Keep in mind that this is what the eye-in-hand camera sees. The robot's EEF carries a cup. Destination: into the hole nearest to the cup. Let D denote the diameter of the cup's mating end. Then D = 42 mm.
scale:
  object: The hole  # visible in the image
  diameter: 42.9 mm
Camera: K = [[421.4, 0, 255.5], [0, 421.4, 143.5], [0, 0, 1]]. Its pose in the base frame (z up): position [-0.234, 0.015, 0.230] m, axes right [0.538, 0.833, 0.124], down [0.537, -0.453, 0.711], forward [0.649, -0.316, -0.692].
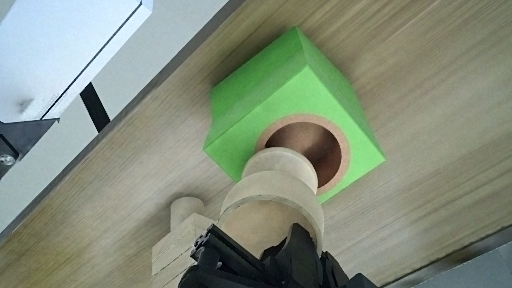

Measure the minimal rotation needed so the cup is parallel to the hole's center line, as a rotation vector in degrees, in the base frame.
[-2, 5, -1]

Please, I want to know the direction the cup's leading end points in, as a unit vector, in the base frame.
[0.46, -0.01, -0.89]

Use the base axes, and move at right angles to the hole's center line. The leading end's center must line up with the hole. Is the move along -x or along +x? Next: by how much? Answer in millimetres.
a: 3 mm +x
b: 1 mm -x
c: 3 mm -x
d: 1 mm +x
c

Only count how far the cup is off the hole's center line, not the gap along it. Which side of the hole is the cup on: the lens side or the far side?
the far side

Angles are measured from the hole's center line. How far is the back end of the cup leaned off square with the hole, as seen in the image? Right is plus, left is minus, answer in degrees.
-5°

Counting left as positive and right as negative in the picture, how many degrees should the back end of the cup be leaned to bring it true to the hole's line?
-5°

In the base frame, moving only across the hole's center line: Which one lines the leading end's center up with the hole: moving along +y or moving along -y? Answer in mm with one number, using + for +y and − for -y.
17

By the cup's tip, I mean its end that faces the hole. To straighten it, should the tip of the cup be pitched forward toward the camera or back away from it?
The tip should be pitched forward toward the camera.

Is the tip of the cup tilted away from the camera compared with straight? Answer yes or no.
yes

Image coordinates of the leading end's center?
(279, 181)

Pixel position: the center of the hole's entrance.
(301, 158)

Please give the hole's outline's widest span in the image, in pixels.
79

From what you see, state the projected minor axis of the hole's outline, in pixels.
70

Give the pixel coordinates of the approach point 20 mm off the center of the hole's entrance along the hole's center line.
(303, 176)

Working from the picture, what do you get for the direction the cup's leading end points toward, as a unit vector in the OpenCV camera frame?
[0.13, -0.38, 0.92]

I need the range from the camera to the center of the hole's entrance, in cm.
23.1 cm

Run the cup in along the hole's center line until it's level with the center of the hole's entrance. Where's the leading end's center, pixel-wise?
(279, 177)
